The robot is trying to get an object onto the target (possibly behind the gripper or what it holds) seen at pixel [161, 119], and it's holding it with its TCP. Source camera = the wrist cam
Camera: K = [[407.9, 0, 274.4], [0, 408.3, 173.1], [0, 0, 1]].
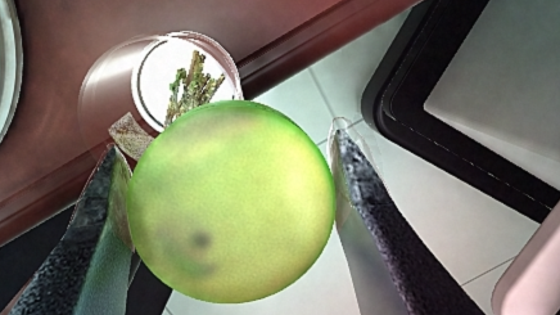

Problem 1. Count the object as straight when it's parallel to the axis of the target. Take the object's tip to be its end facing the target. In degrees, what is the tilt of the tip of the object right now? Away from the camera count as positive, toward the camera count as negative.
+4°
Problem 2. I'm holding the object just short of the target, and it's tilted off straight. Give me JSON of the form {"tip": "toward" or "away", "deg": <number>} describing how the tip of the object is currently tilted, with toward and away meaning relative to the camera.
{"tip": "away", "deg": 4}
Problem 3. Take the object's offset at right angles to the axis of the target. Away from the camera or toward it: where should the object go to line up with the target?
Toward it
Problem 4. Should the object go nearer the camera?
Yes
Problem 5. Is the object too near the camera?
No
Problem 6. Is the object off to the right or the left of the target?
It's off to the right.
